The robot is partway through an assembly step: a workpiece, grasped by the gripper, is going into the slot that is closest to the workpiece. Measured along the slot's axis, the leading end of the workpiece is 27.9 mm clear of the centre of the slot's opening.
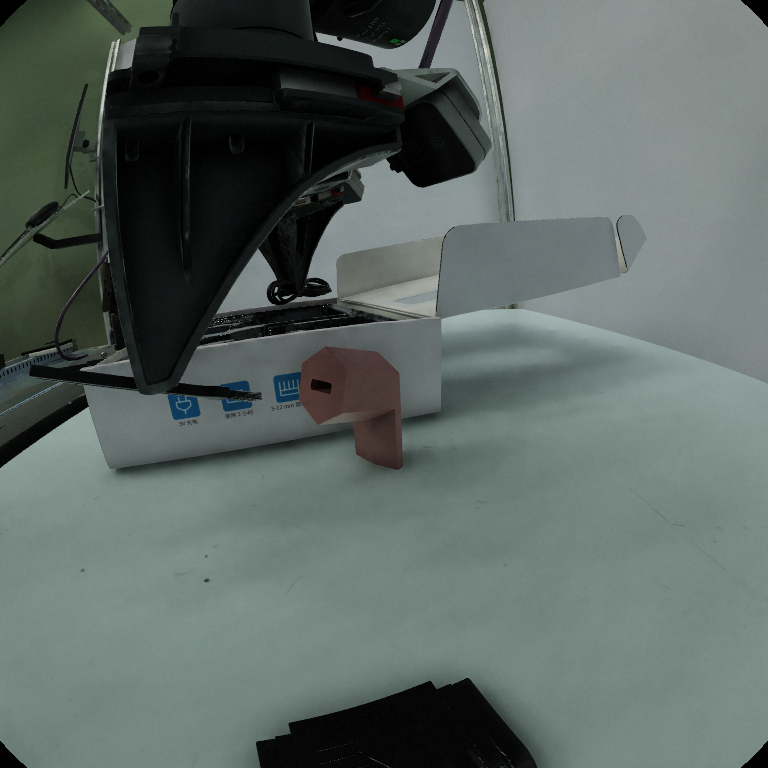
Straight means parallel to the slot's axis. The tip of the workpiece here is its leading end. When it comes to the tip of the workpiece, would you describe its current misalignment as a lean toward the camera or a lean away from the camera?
Toward
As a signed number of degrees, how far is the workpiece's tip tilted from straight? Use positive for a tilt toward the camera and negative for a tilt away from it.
+10°
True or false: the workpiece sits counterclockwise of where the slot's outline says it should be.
True.
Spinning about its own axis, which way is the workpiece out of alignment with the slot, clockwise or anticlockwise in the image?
It's out anticlockwise.
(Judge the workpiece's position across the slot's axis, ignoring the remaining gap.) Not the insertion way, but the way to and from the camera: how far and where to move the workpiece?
2.2 mm closer to the camera
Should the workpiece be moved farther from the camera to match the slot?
No
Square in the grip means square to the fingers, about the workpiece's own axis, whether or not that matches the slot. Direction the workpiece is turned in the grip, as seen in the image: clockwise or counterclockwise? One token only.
counterclockwise
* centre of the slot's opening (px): (320, 386)
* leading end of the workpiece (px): (258, 397)
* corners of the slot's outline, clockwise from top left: (311, 378), (332, 383), (330, 394), (310, 389)
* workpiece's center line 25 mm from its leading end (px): (189, 390)
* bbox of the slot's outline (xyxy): [310, 378, 332, 394]
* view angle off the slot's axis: 49°
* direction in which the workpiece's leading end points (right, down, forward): [0.75, 0.11, 0.65]
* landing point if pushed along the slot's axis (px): (317, 395)
